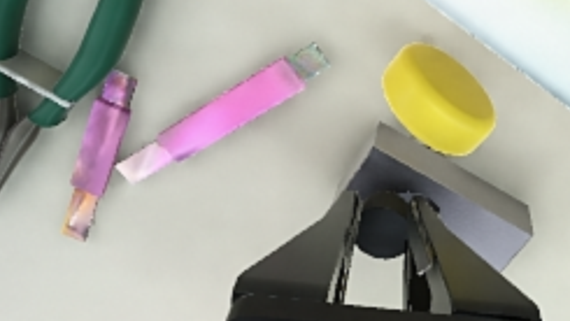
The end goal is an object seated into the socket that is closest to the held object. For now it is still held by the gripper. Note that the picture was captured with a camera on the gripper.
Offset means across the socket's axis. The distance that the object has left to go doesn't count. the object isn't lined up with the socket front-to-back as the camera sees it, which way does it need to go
back, away from the camera
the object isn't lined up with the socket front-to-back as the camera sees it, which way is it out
forward, toward the camera
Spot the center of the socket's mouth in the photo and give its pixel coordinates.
(411, 216)
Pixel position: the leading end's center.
(386, 210)
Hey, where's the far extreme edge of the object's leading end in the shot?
(383, 230)
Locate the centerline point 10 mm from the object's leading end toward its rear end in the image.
(382, 230)
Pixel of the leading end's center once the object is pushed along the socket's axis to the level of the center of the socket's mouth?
(387, 205)
